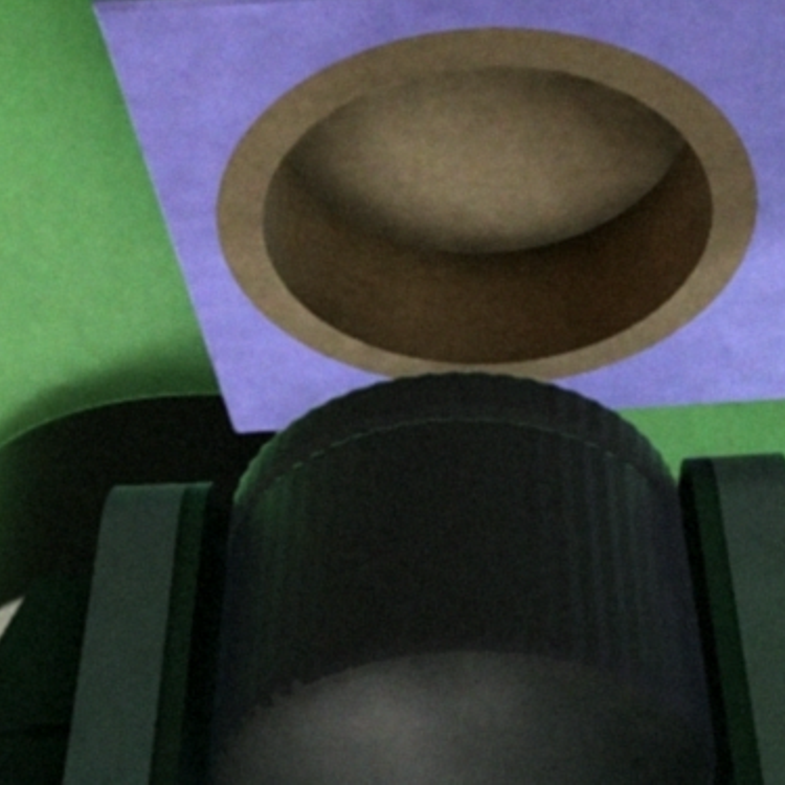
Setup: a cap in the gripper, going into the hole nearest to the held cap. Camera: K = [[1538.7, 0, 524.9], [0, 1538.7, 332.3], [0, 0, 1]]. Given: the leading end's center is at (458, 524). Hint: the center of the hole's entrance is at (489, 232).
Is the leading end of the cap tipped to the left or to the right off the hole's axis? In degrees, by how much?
0 deg
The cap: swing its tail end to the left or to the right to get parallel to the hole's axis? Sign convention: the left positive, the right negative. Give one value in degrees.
0
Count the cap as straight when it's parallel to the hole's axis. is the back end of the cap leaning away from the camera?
no
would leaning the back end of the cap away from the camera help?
yes
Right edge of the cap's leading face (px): (681, 514)
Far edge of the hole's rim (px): (492, 364)
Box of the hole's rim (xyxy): [262, 67, 713, 363]
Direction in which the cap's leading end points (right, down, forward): [-0.05, -0.68, 0.74]
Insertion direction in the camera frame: [-0.05, -0.80, 0.60]
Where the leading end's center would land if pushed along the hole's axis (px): (449, 232)
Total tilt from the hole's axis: 10 deg
